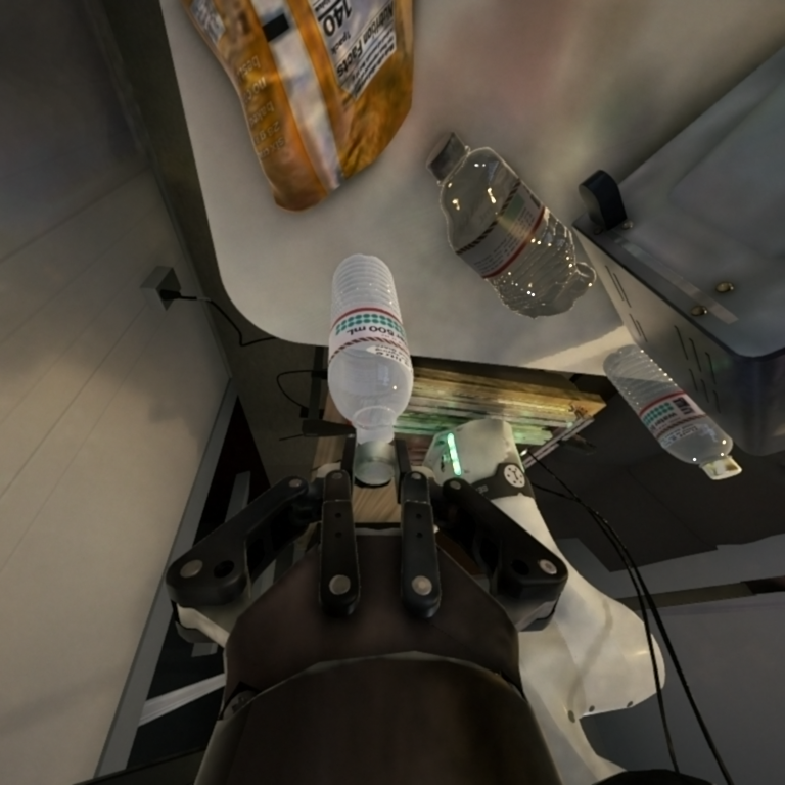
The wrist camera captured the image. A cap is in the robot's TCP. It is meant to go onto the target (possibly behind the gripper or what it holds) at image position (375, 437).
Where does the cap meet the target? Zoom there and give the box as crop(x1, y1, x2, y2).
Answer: crop(320, 390, 430, 500)
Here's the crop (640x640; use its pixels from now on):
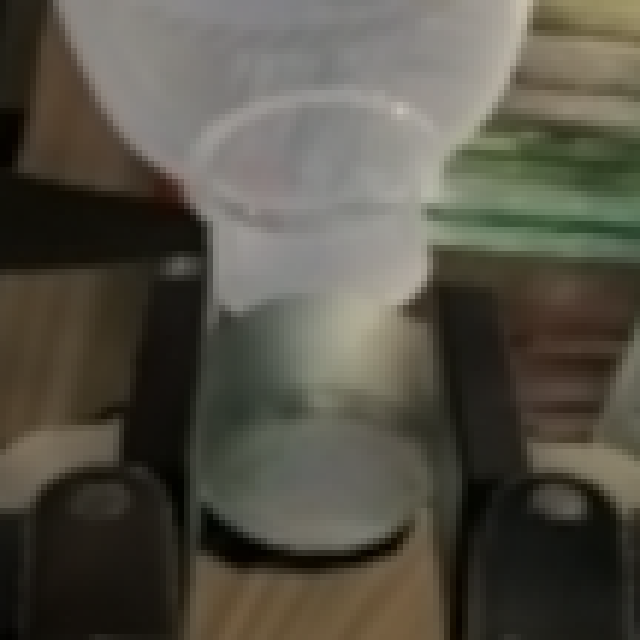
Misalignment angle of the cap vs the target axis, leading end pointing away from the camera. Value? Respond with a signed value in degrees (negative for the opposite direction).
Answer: 13
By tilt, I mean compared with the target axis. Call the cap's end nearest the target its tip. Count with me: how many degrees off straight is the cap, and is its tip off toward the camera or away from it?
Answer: 13 degrees, away from the camera.
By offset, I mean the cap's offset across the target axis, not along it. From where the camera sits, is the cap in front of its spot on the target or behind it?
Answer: behind
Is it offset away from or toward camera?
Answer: Away
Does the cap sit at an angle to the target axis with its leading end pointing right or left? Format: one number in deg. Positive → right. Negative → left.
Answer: 5
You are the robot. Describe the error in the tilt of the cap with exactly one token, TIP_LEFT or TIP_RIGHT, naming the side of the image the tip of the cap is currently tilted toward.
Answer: TIP_RIGHT
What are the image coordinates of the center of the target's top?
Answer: (321,275)
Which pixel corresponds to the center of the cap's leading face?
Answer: (323,375)
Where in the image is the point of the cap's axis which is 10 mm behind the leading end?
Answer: (320,449)
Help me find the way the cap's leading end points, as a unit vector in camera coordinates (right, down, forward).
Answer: [-0.02, -0.62, 0.79]
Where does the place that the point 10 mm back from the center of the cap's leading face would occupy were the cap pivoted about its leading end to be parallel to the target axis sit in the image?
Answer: (329,459)
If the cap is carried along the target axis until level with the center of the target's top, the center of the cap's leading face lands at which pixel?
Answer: (319,320)
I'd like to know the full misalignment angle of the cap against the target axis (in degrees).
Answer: 14°
